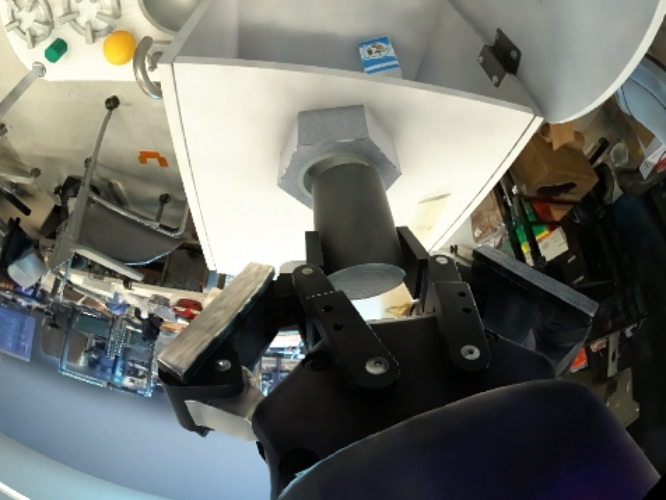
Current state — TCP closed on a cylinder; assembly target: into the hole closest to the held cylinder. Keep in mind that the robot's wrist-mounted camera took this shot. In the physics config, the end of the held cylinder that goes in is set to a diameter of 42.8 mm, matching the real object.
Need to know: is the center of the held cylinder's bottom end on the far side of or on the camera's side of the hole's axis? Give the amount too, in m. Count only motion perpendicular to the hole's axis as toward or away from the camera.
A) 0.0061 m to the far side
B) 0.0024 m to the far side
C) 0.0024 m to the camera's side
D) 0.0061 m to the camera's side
C
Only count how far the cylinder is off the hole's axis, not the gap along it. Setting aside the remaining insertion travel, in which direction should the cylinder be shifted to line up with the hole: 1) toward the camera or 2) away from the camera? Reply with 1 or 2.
2
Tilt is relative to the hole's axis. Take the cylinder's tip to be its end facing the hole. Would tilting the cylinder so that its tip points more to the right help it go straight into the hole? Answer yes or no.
yes
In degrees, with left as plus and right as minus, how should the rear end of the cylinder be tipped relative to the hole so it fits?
+4°
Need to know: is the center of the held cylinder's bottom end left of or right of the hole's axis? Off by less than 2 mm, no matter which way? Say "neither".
right
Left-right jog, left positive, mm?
4.6 mm
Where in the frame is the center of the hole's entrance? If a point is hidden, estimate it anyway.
[339, 181]
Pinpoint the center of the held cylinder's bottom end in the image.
[347, 186]
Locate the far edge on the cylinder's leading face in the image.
[348, 208]
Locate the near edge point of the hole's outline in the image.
[336, 156]
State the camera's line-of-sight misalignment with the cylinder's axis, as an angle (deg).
51°
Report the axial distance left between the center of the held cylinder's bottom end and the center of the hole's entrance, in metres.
0.0068 m
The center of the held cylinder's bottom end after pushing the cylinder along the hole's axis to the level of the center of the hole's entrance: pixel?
[346, 177]
